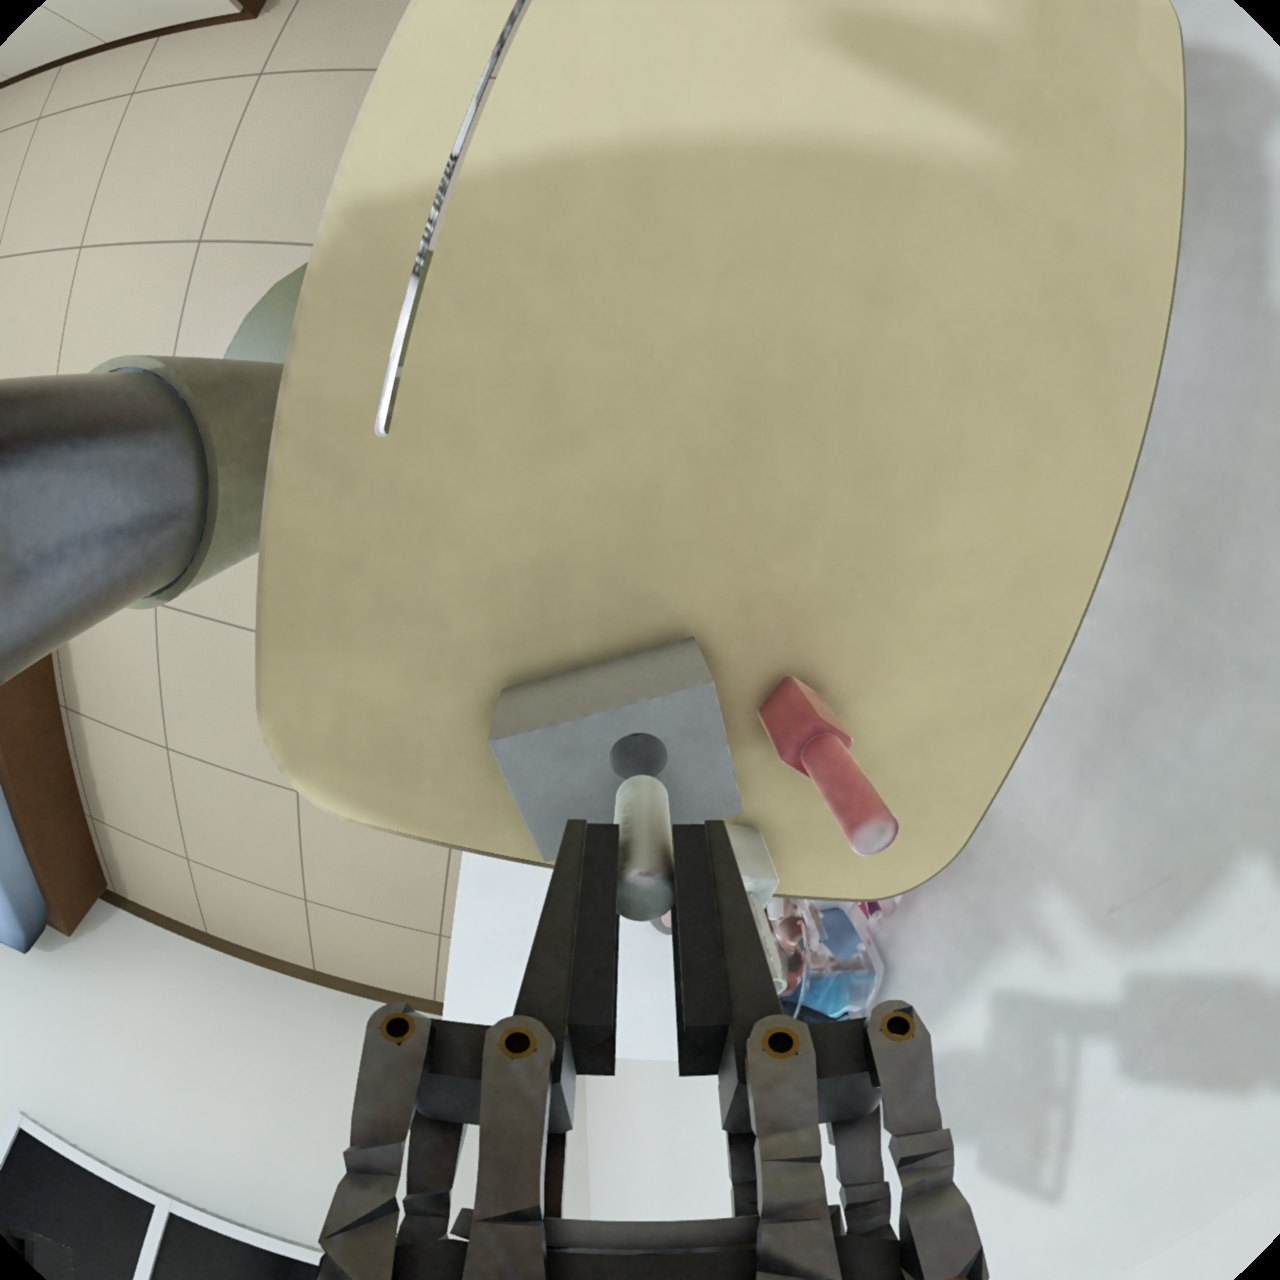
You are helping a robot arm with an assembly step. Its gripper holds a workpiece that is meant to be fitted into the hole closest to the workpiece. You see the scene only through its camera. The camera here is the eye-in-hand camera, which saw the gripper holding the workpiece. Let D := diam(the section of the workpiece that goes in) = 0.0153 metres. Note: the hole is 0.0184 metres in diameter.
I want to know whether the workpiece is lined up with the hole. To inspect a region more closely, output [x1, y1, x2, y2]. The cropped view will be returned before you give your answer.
[470, 640, 800, 970]
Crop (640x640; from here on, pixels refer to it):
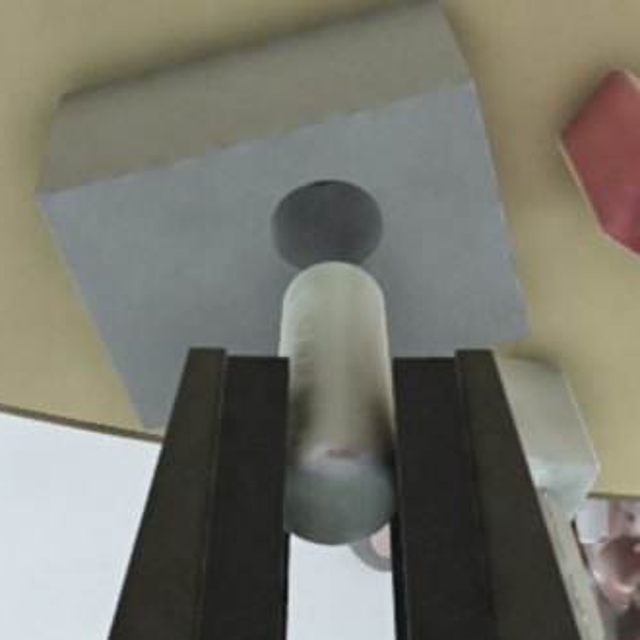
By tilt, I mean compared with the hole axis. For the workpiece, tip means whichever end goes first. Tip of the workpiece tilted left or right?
Right
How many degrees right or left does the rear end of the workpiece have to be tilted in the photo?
3° right.
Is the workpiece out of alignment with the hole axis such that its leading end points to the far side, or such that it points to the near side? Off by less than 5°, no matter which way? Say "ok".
Far side
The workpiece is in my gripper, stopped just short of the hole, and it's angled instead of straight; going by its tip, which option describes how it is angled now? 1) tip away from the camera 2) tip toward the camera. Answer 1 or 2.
1
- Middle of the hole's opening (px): (327, 228)
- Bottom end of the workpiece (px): (333, 302)
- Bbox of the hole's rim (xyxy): [270, 180, 383, 274]
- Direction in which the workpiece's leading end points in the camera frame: [-0.02, -0.24, 0.97]
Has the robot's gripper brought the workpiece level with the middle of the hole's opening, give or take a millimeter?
No
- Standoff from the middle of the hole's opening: 19 mm
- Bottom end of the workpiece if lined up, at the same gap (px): (337, 298)
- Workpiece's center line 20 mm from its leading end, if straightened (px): (346, 389)
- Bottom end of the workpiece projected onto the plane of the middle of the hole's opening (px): (323, 231)
